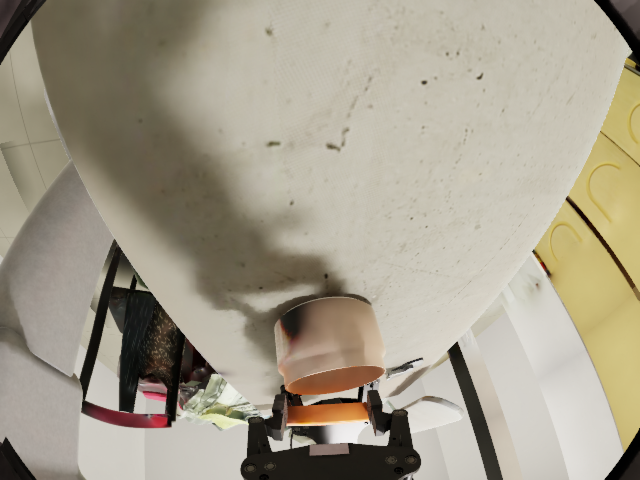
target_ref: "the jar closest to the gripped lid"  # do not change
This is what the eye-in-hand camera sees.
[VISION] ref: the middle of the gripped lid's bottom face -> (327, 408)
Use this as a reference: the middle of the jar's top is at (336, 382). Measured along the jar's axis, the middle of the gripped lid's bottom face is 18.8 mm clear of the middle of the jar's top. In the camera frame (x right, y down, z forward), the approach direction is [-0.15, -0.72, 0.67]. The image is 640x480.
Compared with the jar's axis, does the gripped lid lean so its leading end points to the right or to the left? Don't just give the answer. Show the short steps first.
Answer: Leading end at (327, 408)
10 mm back along its center line: (327, 419)
If it were straight, that would be at (329, 419)
The difference has a component of 1.4 px to the left
At about 1.23 px/mm, that's 1.4 / 1.23 = 1.1 mm
Its tail end leans asin(1.1 / 10) = 6° that way, so its leading end points to the right
=> right

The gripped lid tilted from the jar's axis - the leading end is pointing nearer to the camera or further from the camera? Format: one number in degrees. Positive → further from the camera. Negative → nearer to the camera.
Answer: -5

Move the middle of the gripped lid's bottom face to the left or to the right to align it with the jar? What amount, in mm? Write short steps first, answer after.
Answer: Leading end at (327, 408), jar at (336, 382)
Gap along the axis ≈ 18.8 mm
Pushed straight on, it lands at (323, 387)
Its miss has a component of 13.4 px to the left
Scale that way ≈ 1.21 px/mm
Offset = 13.4 / 1.21 = 11.1 mm
=> right, 11.1 mm

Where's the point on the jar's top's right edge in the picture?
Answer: (386, 372)

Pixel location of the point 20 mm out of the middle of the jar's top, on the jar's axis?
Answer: (340, 405)

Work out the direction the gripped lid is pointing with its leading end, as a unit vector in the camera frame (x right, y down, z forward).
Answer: [-0.05, -0.79, 0.61]

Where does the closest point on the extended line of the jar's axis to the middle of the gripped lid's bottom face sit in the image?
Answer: (340, 404)

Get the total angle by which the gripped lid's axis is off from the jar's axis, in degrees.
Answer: 8°
